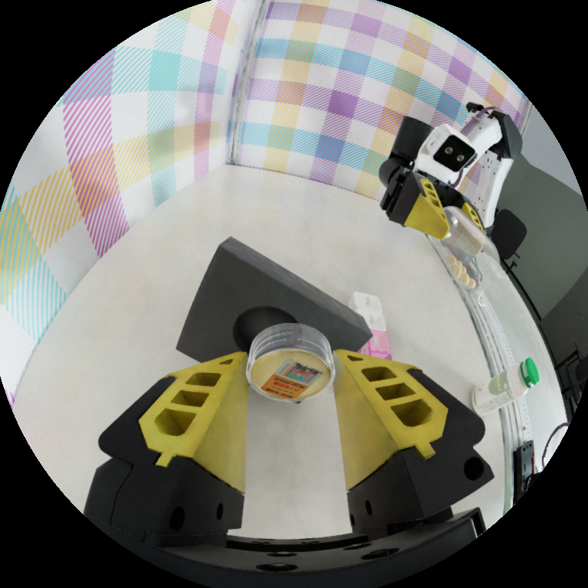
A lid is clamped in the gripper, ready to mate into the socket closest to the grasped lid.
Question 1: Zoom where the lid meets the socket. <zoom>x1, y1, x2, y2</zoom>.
<zoom>190, 240, 390, 440</zoom>
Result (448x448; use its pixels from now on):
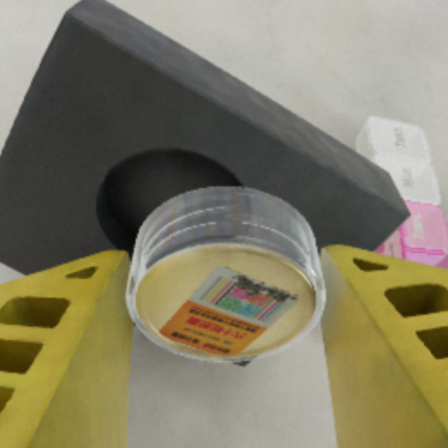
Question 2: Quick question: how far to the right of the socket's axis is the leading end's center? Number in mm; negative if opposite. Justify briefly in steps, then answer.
Leading end at [225, 257], socket at [172, 216]
Gap along the axis ≈ 18.7 mm
Pushed straight in, it lands at [225, 206]
Its miss has a component of 51.8 px right
Scale that way ≈ 4.02 px/mm
Offset = 51.8 / 4.02 = 12.9 mm
Answer: 12.9
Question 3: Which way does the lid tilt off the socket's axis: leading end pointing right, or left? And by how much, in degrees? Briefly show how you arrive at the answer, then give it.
Leading end at [225, 257]
10 mm back along its center line: [225, 292]
If it were straight, that would be at [225, 291]
The difference has a component of 0.1 px right
At about 5.03 px/mm, that's 0.1 / 5.03 = 0.0 mm
Its tail end leans asin(0.0 / 10) = 0° that way
Answer: 0 degrees
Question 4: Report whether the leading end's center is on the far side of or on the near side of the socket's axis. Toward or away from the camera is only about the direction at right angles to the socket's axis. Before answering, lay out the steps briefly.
Leading end at [225, 257], socket at [172, 216]
Gap along the axis ≈ 18.7 mm
Pushed straight in, it lands at [225, 206]
Its miss has a component of 14.1 px to the near side
Scale that way ≈ 3.16 px/mm
Offset = 14.1 / 3.16 = 4.5 mm
Answer: near side
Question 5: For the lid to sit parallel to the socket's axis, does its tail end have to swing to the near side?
yes
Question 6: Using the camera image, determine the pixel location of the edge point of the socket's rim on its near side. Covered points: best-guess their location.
[175, 148]
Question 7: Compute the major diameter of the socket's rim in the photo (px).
156
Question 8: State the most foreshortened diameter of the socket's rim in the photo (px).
121
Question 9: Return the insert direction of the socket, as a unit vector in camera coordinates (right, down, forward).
[-0.02, -0.45, 0.89]
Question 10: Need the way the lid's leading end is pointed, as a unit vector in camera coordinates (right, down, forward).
[-0.02, -0.47, 0.88]
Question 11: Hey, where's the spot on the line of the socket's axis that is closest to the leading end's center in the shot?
[165, 267]
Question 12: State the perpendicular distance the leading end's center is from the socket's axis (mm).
13.6
